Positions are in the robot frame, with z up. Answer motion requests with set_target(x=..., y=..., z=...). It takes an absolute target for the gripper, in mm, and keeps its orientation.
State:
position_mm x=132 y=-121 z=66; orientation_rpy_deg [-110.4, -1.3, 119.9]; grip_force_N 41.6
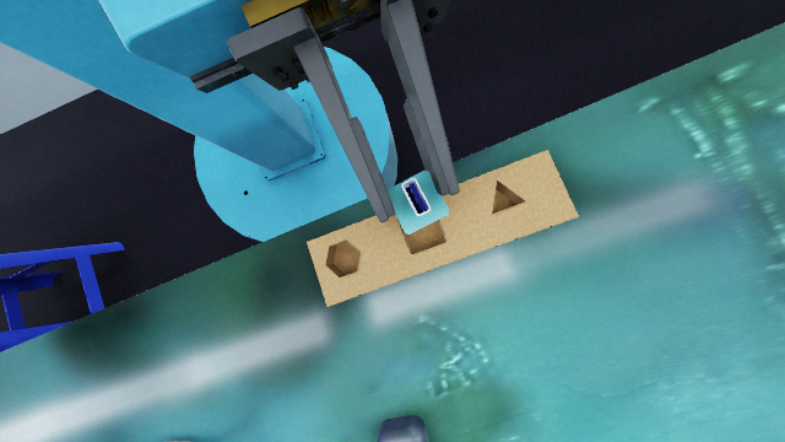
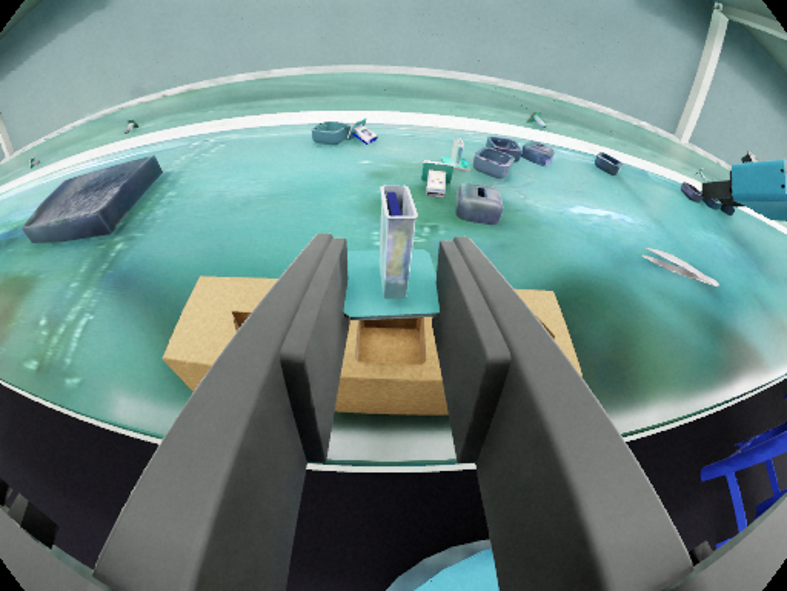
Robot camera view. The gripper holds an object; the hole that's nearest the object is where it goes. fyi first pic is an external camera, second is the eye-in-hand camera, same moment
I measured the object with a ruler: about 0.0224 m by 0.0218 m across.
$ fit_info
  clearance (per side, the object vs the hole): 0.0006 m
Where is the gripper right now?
x=132 y=-121 z=66
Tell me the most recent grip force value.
41.6 N
